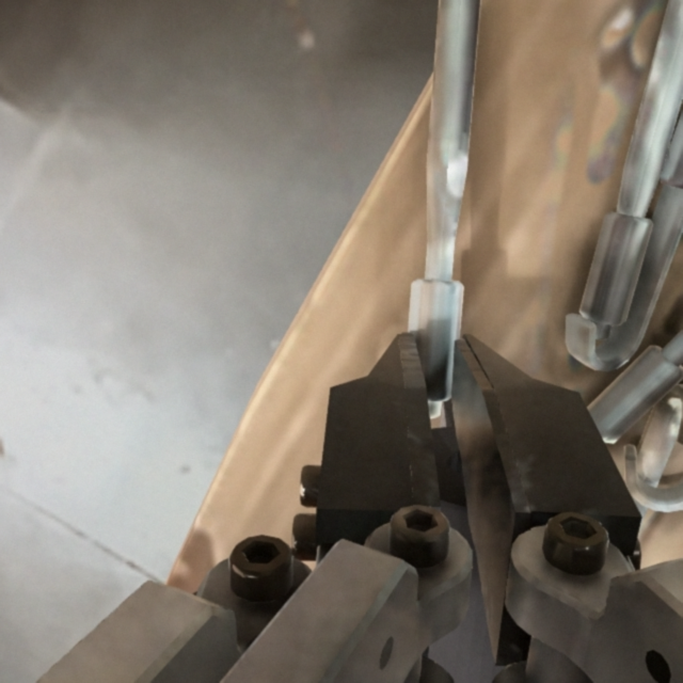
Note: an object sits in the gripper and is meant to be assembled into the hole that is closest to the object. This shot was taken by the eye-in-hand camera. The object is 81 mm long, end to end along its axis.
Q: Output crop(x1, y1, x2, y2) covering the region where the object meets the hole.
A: crop(290, 240, 570, 520)
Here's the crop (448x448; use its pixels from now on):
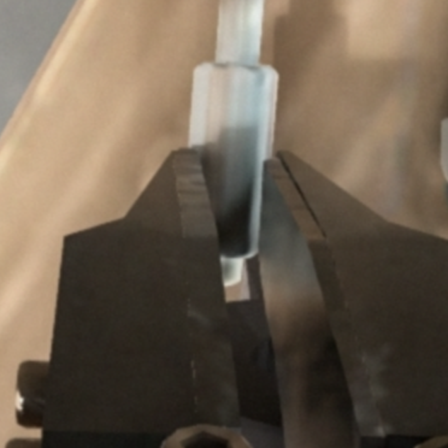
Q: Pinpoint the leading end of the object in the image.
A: [219, 282]
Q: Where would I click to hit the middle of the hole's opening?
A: [303, 359]
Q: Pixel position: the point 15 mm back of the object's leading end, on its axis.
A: [230, 144]
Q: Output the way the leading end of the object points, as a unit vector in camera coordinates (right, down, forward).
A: [-0.06, 0.99, 0.15]
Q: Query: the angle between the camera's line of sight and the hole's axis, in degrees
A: 64
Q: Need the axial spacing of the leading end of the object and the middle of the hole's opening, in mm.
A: 6
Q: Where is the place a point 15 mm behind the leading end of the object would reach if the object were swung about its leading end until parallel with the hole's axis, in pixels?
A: [232, 149]
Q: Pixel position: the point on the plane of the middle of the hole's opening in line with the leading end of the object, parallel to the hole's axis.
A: [214, 332]
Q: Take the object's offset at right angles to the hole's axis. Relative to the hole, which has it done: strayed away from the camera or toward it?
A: away
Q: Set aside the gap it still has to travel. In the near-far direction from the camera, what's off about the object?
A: It's too far from the camera.
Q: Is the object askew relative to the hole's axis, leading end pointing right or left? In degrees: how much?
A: 1 deg right
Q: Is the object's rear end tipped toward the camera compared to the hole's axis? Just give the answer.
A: no
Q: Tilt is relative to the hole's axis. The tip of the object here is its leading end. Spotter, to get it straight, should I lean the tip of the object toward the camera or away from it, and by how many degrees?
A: Away from the camera, 9°
